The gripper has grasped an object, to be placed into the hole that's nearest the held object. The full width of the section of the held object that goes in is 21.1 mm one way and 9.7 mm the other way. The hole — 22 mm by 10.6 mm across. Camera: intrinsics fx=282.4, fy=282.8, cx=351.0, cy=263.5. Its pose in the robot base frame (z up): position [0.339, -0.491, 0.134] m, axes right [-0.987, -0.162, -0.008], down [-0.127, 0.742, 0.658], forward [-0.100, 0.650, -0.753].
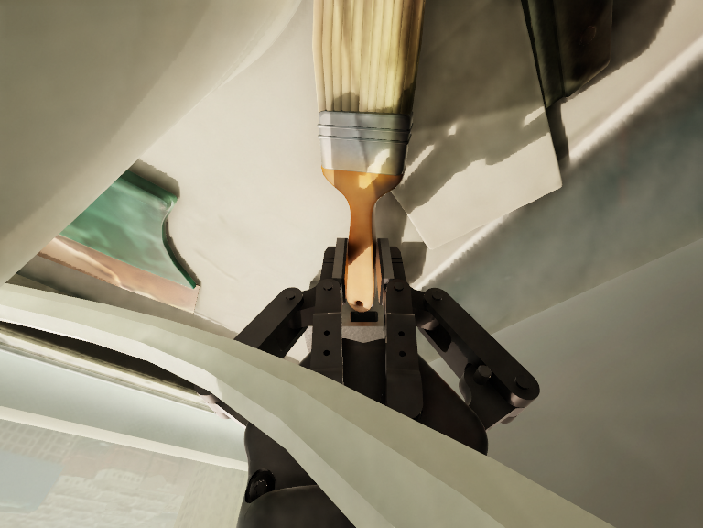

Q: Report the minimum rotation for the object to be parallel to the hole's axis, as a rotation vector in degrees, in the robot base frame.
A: [3, 1, 0]

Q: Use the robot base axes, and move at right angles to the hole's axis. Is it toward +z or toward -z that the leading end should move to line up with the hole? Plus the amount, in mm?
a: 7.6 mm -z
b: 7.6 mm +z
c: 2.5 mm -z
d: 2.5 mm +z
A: b

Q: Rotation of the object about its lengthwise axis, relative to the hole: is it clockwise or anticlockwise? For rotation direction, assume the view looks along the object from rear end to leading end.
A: clockwise

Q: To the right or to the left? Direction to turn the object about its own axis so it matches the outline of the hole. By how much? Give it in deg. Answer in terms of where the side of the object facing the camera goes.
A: right, 14.8°

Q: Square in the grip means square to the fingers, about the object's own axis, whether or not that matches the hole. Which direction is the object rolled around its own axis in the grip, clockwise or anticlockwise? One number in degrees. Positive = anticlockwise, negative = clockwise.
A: -14.3

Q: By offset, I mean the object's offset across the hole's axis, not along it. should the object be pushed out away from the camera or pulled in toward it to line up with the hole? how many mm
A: pulled in toward the camera, 7.5 mm

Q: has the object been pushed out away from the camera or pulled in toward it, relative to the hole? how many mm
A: pushed out away from the camera, 7.5 mm

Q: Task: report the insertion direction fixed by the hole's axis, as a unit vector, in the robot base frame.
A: [-0.18, 0.98, 0.00]

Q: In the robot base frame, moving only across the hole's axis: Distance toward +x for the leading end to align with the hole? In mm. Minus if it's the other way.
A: -2.1

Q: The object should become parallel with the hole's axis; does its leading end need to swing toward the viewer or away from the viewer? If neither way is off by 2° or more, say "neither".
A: toward

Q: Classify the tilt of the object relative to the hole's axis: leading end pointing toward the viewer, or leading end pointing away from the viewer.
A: away

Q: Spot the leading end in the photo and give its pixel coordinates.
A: [360, 308]

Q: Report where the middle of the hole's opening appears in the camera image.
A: [363, 316]

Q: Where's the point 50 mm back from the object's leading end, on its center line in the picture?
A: [361, 262]

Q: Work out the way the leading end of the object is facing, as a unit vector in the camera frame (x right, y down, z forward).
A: [0.02, 0.72, 0.69]

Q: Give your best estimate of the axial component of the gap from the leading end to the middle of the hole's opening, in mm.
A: 1.1 mm

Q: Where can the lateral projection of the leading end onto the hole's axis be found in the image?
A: [363, 315]

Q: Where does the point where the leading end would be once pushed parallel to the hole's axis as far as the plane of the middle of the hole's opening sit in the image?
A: [360, 308]
